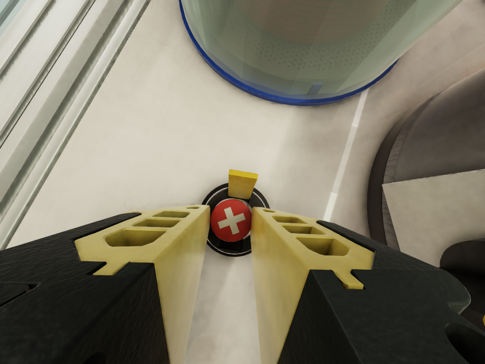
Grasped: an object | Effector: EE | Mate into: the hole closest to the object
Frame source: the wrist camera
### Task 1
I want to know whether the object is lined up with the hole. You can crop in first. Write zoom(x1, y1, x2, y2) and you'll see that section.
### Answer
zoom(180, 150, 320, 290)
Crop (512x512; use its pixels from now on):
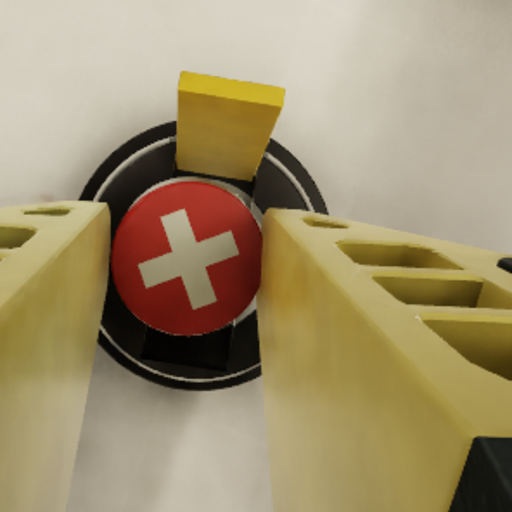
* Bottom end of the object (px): (188, 247)
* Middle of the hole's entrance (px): (200, 266)
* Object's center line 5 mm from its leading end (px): (188, 254)
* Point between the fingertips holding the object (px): (189, 236)
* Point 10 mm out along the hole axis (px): (200, 273)
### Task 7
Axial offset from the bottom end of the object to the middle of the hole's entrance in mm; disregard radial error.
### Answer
Hard to tell when looking along the axis: roughly 3 to 15 mm. A side view would settle it.
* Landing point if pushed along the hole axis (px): (190, 242)
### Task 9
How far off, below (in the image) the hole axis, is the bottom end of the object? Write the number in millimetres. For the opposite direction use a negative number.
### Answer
-4
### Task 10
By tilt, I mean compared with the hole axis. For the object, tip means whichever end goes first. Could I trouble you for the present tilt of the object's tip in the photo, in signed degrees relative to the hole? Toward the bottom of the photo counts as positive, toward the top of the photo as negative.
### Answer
-8°
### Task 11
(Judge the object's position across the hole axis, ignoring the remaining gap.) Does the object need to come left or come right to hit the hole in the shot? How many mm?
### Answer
Right, 2 mm
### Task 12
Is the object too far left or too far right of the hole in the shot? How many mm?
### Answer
Left, 2 mm
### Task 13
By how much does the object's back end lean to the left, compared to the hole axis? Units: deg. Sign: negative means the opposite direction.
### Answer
-2
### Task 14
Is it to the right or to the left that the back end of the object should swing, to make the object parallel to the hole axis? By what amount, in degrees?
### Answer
Left, 2°
